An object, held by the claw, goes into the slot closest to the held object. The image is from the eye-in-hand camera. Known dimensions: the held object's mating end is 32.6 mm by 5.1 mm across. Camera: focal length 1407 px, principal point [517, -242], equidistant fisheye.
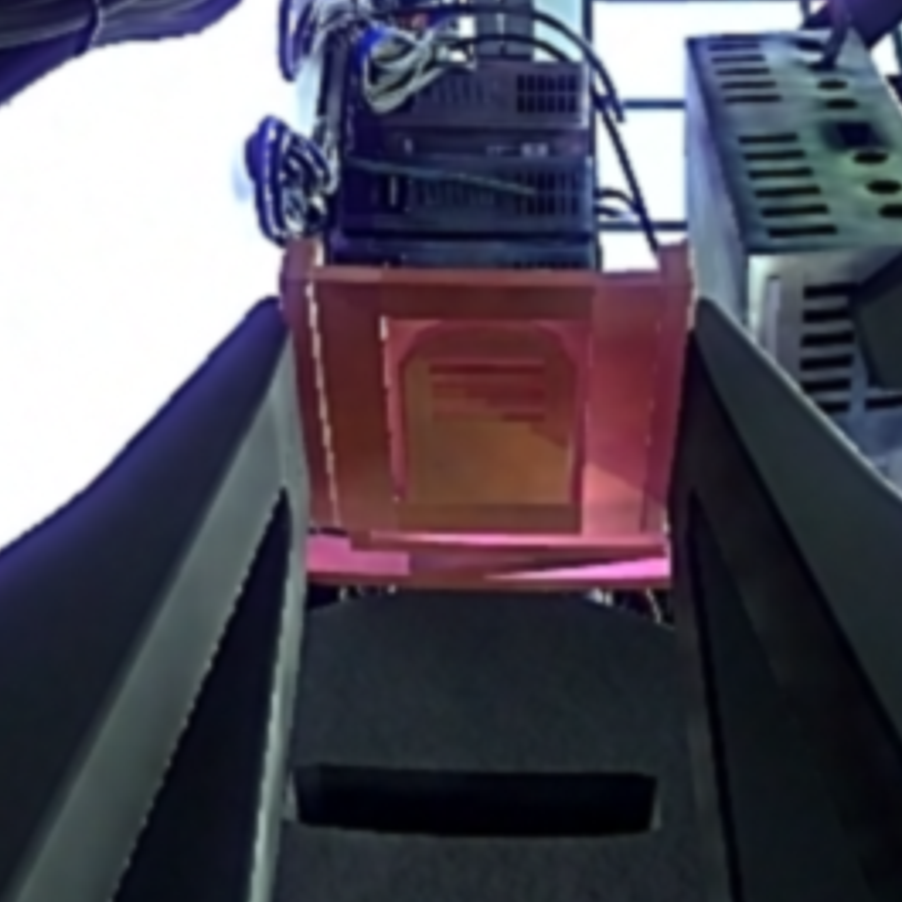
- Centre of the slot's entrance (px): [471, 803]
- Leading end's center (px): [490, 572]
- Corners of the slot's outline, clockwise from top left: [292, 761], [656, 770], [661, 836], [279, 825]
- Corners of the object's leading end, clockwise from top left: [302, 546], [681, 552], [685, 588], [296, 582]
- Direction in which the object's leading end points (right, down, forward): [0.00, 0.94, 0.34]
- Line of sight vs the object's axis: 37°
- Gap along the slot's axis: 3.33 cm
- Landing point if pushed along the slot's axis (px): [492, 804]
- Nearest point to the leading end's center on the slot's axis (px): [467, 570]
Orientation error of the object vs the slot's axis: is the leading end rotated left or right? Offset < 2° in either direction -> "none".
none
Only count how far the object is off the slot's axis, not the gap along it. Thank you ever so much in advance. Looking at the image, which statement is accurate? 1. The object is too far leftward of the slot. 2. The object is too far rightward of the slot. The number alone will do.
2
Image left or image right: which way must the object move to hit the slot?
Image left
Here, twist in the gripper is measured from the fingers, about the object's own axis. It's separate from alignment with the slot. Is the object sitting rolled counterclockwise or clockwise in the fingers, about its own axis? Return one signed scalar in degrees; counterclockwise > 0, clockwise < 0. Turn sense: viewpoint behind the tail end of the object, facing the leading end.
-2
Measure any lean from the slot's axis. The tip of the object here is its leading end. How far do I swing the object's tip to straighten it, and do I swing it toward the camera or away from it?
11°, toward the camera
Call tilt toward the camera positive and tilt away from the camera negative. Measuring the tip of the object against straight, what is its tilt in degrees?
-11°
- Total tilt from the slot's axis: 11°
